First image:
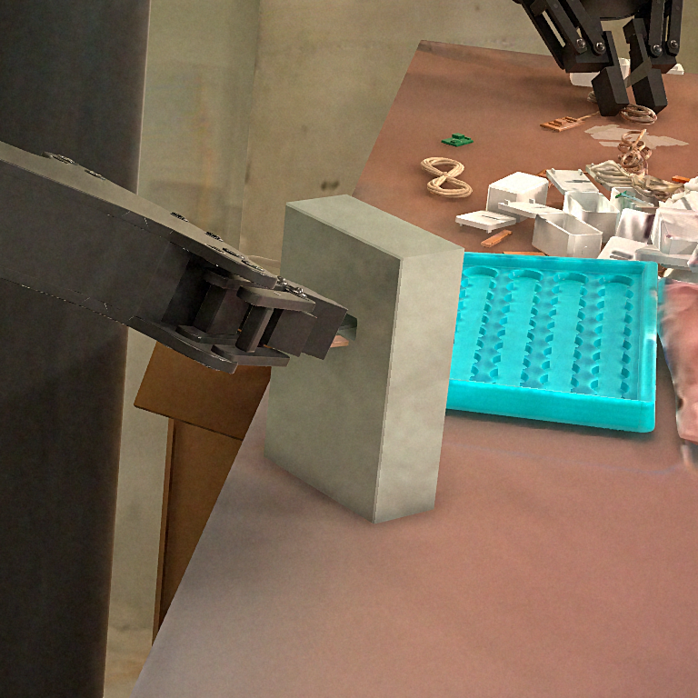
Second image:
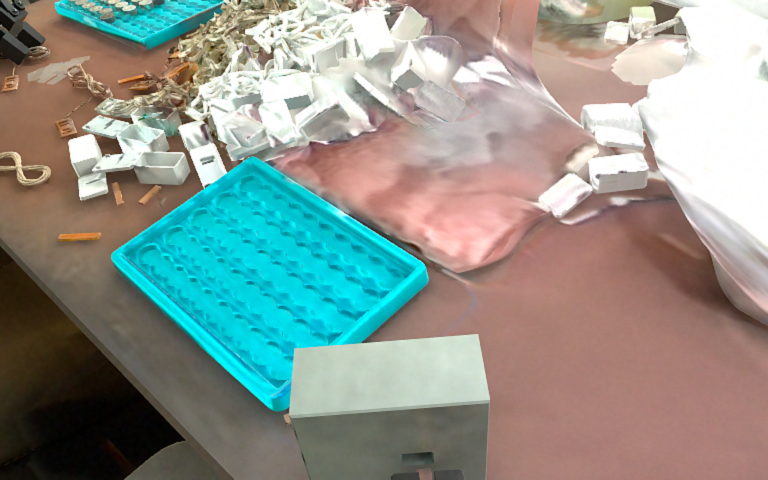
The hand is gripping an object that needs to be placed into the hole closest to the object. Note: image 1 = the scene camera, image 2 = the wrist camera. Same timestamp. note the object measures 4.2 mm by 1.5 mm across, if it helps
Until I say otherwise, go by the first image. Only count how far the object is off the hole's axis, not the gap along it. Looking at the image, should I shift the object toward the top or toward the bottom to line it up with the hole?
Shift it toward the top of the image.
